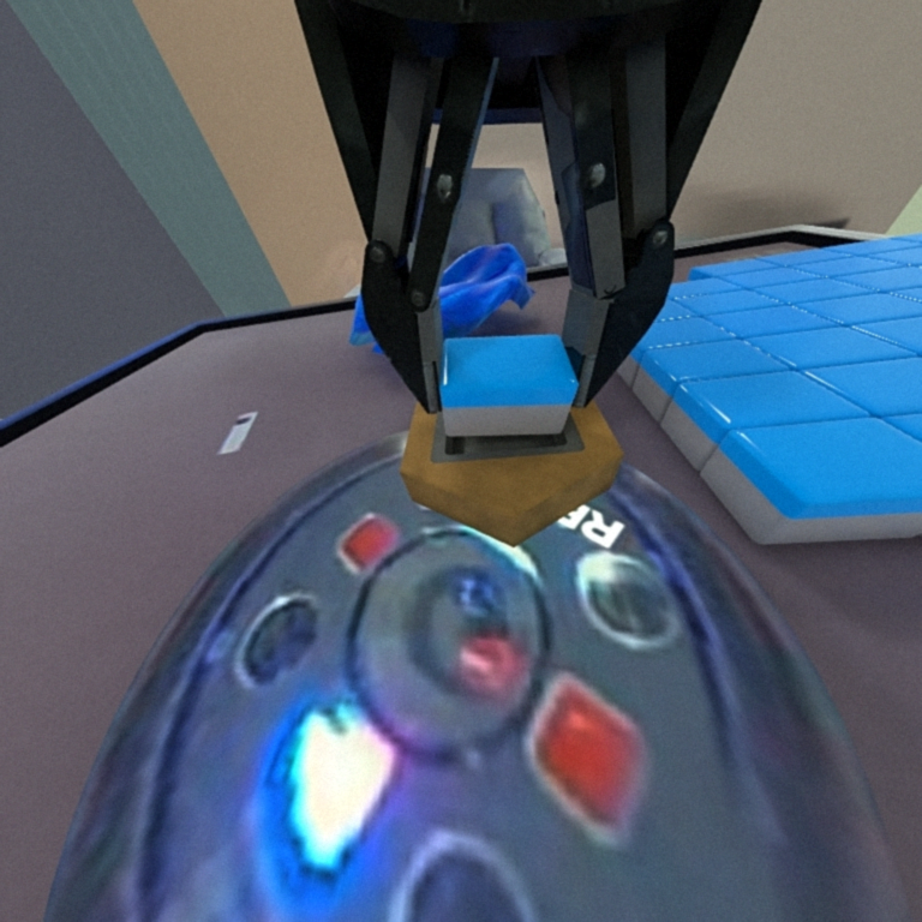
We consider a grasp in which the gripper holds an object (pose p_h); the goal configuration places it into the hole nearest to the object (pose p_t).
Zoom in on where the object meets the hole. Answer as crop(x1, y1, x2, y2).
crop(410, 270, 630, 490)
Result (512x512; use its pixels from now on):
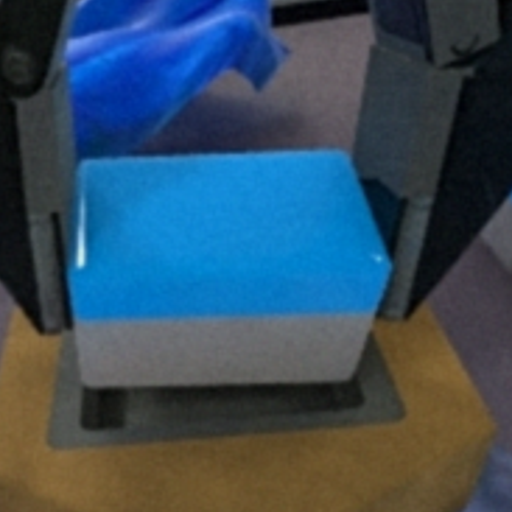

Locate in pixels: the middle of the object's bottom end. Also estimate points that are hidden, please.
(209, 322)

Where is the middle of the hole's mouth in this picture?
(211, 355)

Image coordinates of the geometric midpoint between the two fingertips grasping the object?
(214, 301)

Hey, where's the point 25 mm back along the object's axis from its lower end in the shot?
(219, 215)

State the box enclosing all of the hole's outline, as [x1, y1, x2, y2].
[78, 290, 368, 432]

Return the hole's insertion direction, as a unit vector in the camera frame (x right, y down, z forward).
[0.14, 0.70, 0.70]

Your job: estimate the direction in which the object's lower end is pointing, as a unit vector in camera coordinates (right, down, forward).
[0.05, 0.60, 0.80]

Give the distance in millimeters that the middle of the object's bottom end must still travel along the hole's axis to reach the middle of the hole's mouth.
9 mm

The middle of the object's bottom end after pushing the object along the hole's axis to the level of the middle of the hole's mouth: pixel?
(210, 355)

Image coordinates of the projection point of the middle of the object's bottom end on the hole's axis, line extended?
(210, 322)

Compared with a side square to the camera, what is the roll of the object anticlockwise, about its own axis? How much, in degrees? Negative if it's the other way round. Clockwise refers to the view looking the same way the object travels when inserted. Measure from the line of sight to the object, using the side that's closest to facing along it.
+8

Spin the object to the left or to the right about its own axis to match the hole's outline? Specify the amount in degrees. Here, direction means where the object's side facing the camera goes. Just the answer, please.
0 degrees

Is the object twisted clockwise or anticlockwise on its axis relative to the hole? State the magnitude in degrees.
0 degrees

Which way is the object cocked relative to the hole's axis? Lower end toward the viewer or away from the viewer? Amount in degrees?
away, 8 degrees

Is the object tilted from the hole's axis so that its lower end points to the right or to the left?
left

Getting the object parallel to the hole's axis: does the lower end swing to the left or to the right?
right
